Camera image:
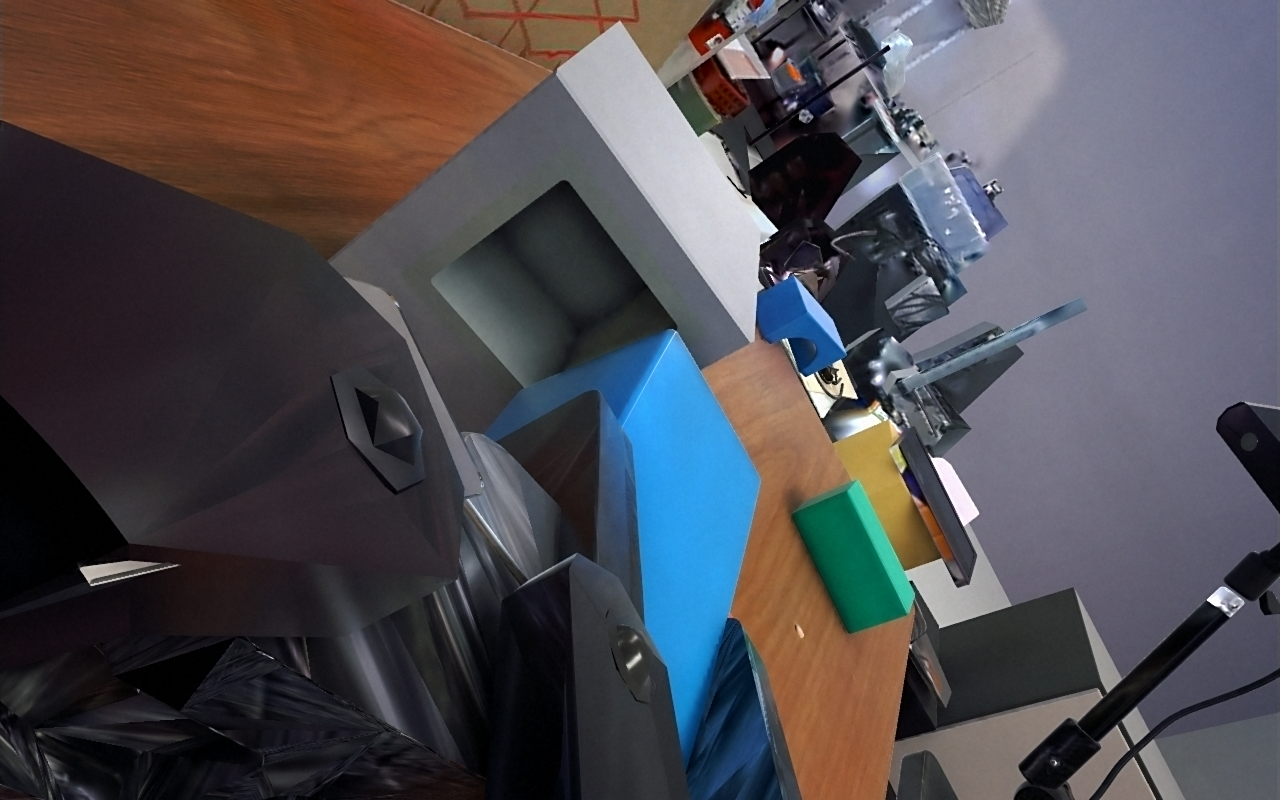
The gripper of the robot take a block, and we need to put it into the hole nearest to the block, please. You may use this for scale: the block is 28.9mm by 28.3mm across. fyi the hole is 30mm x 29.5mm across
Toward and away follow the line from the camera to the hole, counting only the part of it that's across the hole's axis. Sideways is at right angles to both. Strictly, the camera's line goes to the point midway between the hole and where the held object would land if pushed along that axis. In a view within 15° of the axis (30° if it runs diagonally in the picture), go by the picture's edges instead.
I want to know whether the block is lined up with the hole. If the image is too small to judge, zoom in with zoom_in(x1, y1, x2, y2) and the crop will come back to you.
zoom_in(210, 10, 980, 780)
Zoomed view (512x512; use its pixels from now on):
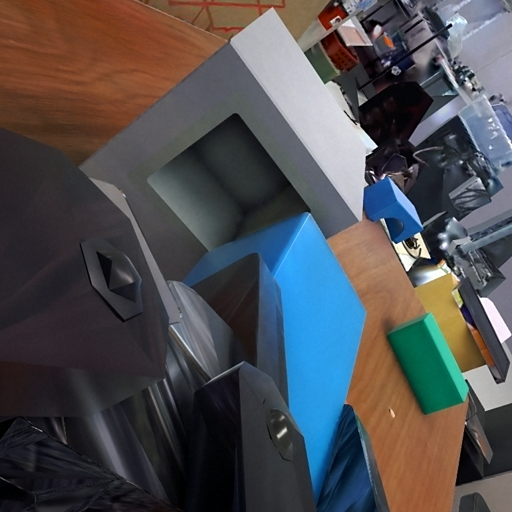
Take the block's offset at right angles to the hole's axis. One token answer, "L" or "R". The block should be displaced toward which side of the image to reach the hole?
L
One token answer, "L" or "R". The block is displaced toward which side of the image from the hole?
R
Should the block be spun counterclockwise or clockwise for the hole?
Counterclockwise
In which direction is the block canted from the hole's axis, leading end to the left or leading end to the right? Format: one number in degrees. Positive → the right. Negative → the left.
7
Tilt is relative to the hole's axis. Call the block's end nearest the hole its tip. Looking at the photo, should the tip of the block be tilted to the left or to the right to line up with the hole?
To the left.
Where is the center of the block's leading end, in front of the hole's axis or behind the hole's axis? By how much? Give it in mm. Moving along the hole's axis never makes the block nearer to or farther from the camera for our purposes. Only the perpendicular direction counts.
Behind, 6.5 mm
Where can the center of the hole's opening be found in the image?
[228, 195]
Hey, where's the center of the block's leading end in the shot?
[285, 281]
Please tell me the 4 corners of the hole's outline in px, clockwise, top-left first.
[144, 179], [236, 111], [312, 211], [221, 265]
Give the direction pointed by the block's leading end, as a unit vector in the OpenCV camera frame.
[0.28, -0.52, 0.81]
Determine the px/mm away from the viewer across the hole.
3.6
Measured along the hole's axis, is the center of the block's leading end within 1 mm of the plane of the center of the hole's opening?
No
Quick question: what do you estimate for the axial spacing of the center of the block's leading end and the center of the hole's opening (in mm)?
15.4 mm
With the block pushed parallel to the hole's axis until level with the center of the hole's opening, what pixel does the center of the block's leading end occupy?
[294, 246]
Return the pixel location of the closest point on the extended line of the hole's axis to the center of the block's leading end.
[211, 226]
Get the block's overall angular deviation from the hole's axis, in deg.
8°
